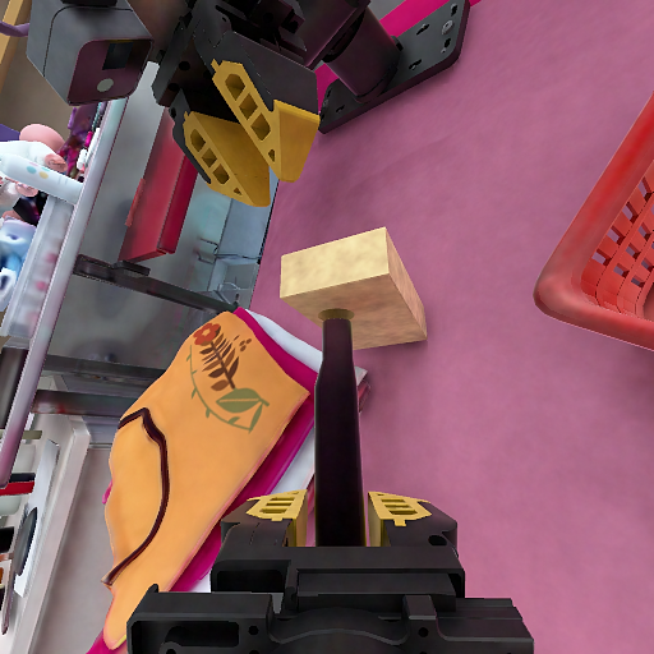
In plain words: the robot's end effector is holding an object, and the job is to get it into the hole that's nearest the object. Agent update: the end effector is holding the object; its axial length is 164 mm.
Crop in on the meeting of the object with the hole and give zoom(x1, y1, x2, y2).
zoom(250, 230, 470, 450)
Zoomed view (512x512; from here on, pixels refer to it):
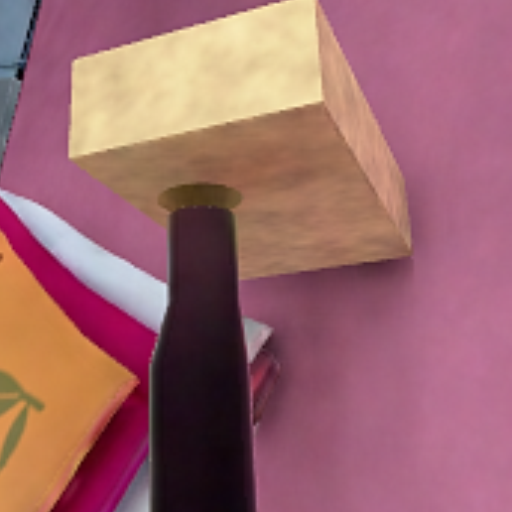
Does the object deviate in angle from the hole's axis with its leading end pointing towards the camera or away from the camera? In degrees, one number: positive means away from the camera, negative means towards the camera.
0
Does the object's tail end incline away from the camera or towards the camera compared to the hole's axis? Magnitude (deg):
0 degrees
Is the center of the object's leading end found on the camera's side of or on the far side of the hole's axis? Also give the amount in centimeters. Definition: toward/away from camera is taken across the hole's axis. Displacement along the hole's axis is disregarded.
1.69 cm to the camera's side
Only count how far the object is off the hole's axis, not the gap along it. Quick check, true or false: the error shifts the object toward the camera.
True
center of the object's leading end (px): (201,215)
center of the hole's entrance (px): (199,199)
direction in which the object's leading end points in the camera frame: [0.01, -0.94, 0.35]
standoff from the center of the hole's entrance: 1.14 cm
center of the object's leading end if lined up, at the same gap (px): (200,238)
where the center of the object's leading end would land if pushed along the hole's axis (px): (200,174)
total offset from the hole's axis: 1.69 cm
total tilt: 1 degree
